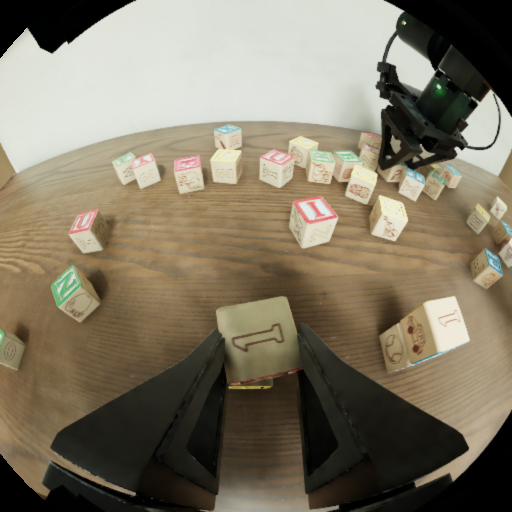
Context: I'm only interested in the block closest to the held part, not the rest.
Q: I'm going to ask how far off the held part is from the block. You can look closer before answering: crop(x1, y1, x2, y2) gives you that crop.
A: crop(190, 300, 330, 440)
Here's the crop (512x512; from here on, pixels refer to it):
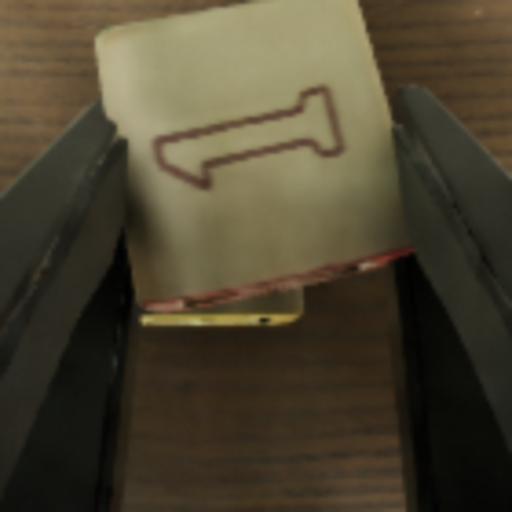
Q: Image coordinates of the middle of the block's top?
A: (195, 215)
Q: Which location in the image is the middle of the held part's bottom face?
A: (247, 187)
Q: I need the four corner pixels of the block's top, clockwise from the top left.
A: (98, 116), (290, 113), (301, 314), (93, 316)
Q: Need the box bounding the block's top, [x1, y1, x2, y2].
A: [93, 113, 301, 316]
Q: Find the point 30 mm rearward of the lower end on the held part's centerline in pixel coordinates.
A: (255, 137)
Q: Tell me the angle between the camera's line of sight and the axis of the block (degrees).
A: 10.4°
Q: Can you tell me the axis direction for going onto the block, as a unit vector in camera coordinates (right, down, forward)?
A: [-0.01, 0.60, 0.80]
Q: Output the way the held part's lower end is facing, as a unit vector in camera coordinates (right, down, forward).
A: [-0.02, 0.57, 0.82]
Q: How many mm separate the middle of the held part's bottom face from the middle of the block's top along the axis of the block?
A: Can't tell exactly from nearly end-on: about 0 to 12 mm. A look from the side would help.
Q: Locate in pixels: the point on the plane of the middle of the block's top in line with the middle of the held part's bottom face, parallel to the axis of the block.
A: (246, 198)
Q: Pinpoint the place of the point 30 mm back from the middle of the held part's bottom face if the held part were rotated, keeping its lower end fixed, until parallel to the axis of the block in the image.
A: (253, 127)
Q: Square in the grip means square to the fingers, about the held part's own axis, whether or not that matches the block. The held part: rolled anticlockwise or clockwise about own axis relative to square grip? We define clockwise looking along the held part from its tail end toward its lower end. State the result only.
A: anticlockwise
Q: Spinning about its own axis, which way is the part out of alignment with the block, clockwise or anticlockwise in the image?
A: It's out anticlockwise.
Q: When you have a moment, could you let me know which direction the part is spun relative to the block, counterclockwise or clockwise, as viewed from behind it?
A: Counterclockwise
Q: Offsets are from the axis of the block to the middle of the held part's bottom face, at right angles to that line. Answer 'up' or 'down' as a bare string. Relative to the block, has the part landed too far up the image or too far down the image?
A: up
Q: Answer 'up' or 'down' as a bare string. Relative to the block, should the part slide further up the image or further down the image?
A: down
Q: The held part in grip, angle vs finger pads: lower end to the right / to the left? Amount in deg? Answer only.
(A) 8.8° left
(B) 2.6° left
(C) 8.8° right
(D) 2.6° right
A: B
